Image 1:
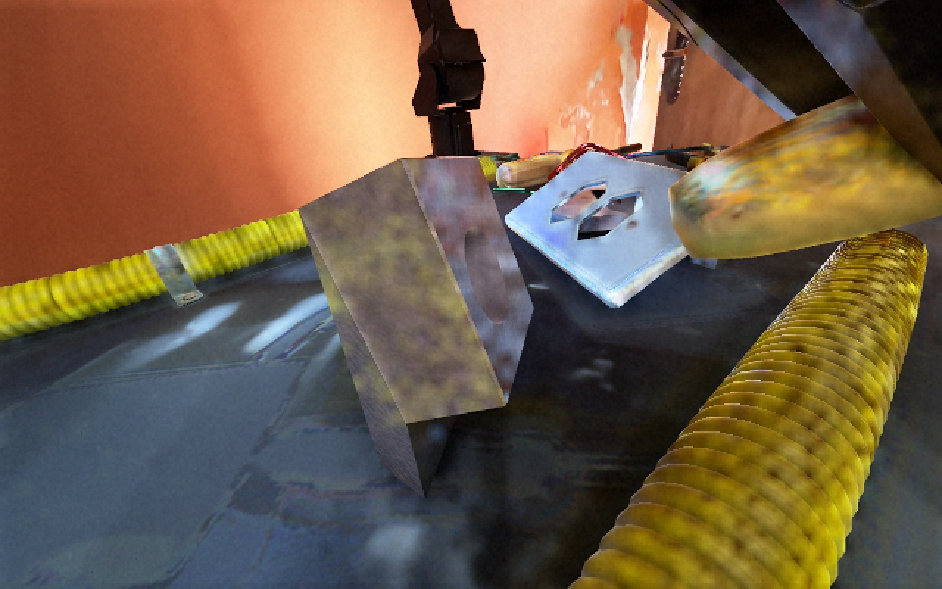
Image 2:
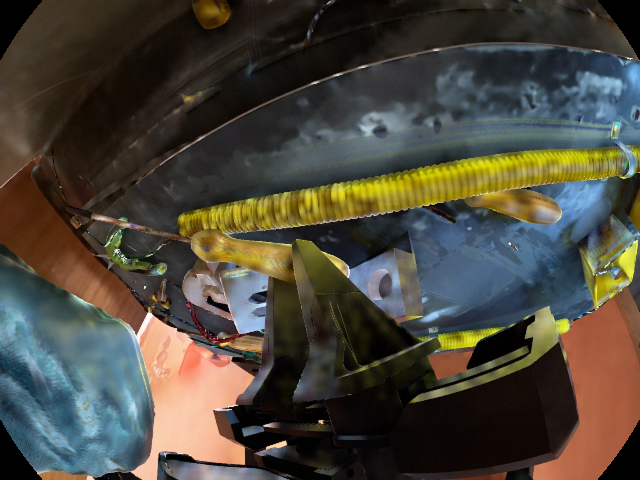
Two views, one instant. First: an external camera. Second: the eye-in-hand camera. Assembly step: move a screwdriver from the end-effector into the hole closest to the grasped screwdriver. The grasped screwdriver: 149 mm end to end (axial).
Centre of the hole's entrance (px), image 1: (487, 274)
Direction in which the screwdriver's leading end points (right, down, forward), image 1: [-0.89, 0.28, 0.36]
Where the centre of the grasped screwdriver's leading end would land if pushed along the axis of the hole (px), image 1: (485, 283)
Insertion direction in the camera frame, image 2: [0.81, 0.23, 0.54]
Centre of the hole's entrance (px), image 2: (379, 284)
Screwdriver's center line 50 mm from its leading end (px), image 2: (266, 259)
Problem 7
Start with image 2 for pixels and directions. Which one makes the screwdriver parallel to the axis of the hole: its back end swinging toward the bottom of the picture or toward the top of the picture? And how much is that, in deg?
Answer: Up, 1°
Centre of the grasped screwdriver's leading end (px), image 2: (344, 274)
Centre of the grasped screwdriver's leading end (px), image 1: (672, 225)
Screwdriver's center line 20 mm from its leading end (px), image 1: (814, 179)
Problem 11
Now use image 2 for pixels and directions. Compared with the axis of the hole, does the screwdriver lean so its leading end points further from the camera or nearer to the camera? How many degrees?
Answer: 0°
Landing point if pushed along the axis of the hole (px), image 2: (382, 281)
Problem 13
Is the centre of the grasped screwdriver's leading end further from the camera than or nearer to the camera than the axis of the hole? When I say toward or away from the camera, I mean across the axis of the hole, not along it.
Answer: Nearer
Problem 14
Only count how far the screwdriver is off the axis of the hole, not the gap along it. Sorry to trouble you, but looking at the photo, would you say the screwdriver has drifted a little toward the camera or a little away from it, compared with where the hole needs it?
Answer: toward
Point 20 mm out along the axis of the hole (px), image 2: (358, 280)
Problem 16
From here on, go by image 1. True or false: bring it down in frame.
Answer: False
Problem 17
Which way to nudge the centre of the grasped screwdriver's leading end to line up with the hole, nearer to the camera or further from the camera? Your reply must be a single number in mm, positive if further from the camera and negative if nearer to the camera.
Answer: +3
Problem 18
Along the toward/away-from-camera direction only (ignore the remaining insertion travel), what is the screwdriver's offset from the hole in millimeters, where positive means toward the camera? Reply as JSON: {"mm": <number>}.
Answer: {"mm": 3}
